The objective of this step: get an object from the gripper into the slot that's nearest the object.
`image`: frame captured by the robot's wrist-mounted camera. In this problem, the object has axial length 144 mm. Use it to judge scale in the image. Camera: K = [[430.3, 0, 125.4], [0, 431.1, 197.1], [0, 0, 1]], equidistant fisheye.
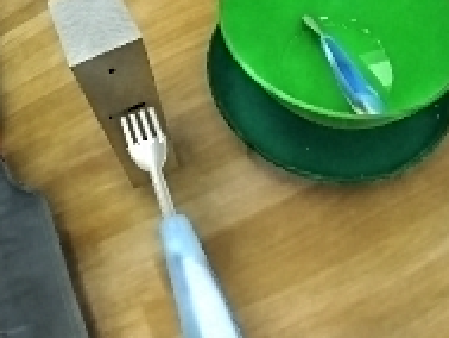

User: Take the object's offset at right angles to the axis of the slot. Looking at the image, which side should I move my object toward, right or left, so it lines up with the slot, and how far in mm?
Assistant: Left, 3.8 mm
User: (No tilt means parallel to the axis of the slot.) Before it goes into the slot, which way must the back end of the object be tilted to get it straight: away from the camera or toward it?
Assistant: The back end must be tilted 5.0° toward the camera.
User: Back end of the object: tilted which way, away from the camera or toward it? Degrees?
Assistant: Away from the camera, 5.0°
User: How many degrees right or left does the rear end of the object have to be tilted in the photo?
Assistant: 4.0° right.
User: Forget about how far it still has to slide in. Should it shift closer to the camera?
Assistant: No
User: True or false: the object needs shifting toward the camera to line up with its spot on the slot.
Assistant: False
